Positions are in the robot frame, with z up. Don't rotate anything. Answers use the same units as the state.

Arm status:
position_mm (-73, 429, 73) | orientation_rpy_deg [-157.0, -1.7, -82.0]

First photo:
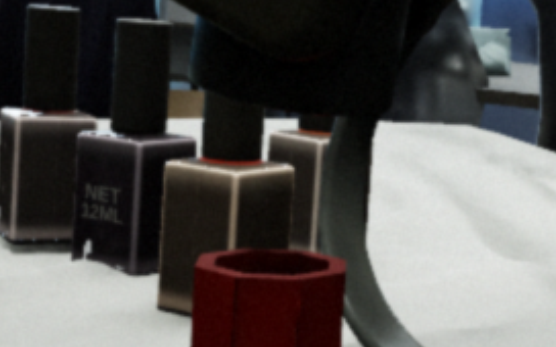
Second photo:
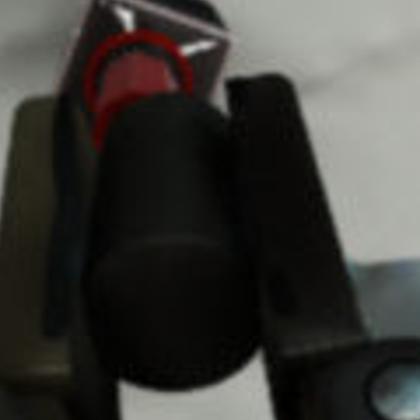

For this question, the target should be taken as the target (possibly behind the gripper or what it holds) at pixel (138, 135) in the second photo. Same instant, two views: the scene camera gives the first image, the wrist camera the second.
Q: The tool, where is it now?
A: (-73, 429, 73)
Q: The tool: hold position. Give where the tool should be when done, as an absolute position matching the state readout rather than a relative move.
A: (-73, 429, 73)
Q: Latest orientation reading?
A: [-157.0, -1.7, -82.0]
